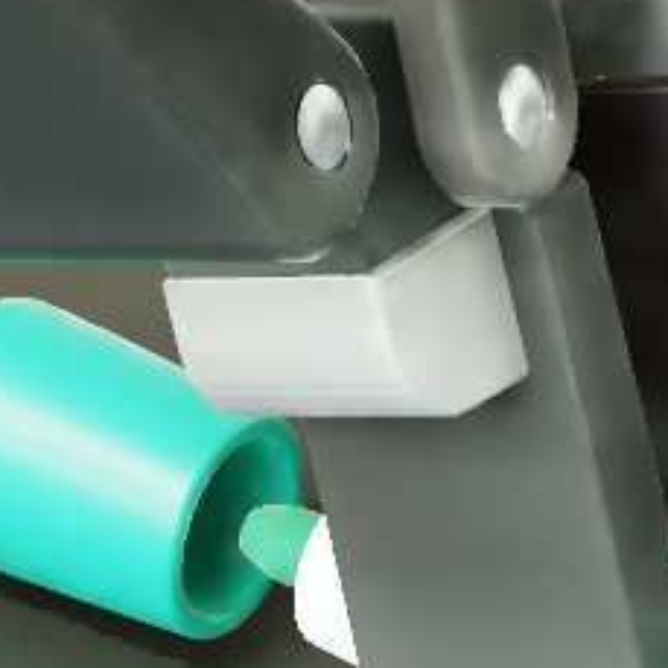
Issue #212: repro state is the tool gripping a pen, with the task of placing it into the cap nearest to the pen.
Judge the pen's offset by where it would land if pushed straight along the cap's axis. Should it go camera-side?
No.
